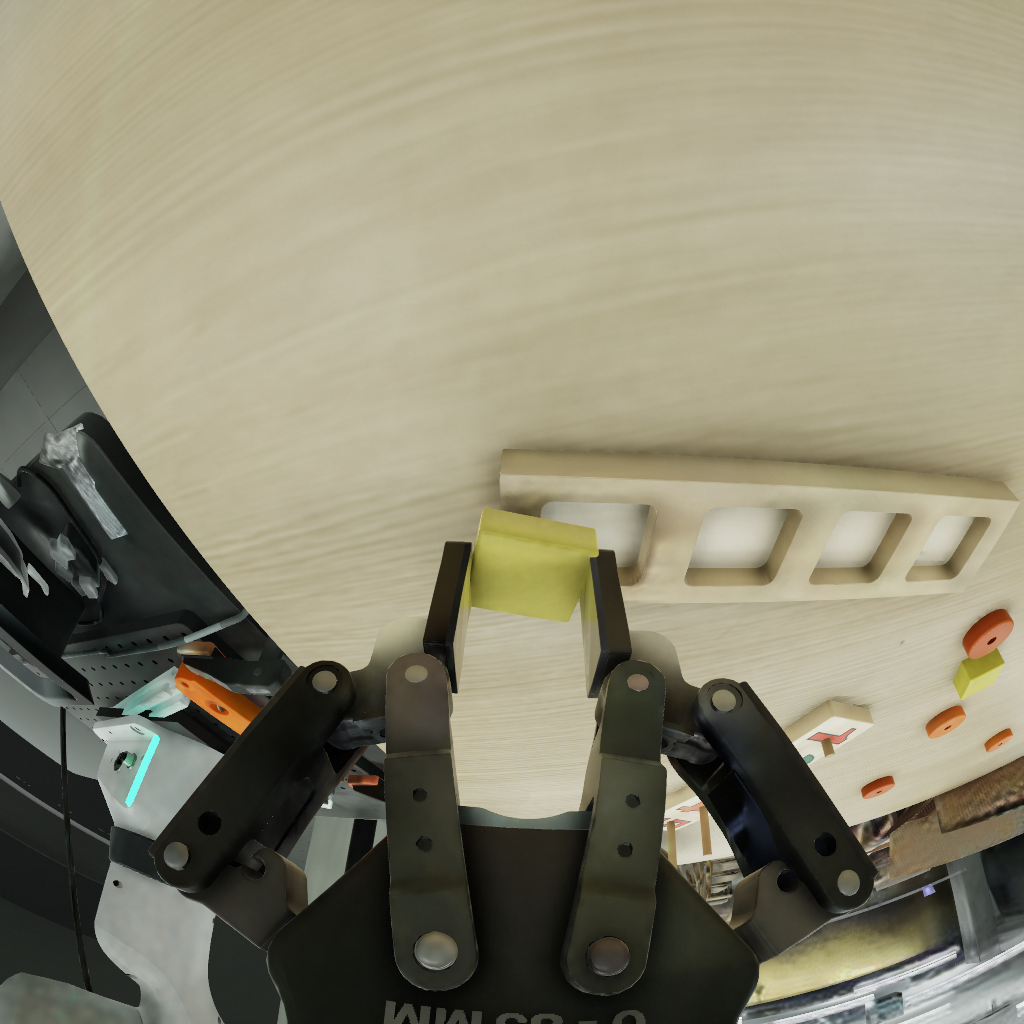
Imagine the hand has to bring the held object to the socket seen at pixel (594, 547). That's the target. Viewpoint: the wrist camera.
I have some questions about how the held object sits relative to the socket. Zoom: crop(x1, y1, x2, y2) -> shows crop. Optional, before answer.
crop(290, 320, 700, 730)
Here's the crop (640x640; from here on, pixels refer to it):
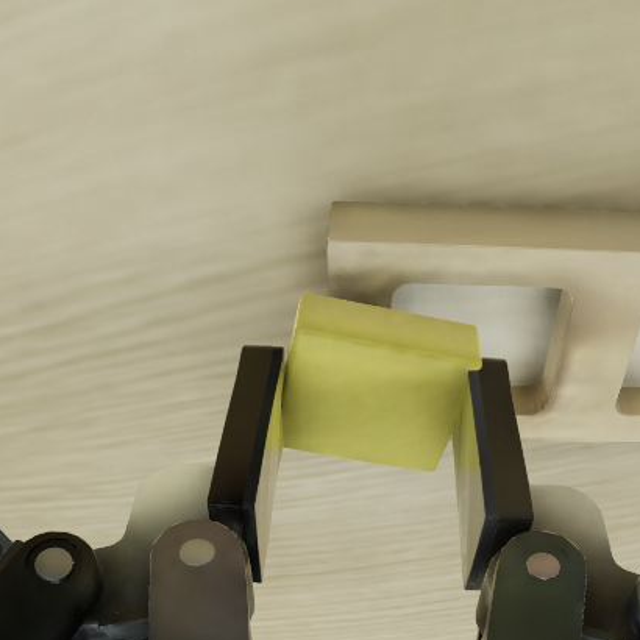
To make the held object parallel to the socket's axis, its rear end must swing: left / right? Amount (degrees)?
0°
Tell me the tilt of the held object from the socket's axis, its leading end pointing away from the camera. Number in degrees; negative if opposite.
1
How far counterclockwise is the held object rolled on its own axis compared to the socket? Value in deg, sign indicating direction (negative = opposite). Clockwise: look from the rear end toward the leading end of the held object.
-12
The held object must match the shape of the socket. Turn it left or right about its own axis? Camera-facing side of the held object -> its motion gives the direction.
Left
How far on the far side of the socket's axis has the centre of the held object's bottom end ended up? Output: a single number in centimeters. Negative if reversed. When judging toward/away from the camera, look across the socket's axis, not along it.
-0.96
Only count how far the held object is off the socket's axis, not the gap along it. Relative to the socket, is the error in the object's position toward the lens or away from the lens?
Toward the lens
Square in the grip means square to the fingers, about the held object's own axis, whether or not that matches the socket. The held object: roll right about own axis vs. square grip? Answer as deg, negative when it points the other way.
10
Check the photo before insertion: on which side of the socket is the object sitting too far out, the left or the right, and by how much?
The left, 20.0 mm
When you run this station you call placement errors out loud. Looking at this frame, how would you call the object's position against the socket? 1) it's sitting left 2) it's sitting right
1
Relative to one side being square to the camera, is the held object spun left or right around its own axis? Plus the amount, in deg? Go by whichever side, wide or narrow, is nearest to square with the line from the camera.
Right, 12°
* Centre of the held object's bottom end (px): (372, 366)
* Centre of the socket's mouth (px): (476, 355)
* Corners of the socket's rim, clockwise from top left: (392, 283), (577, 288), (546, 416), (385, 413)
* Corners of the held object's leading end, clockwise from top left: (301, 288), (479, 323), (433, 433), (276, 405)
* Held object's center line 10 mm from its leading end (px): (371, 405)
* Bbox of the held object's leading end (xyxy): [276, 288, 479, 433]
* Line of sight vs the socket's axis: 44°
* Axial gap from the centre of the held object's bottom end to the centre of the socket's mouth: 1.17 cm
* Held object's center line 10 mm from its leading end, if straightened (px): (371, 406)
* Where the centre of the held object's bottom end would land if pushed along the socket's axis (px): (373, 325)
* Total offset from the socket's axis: 2.22 cm
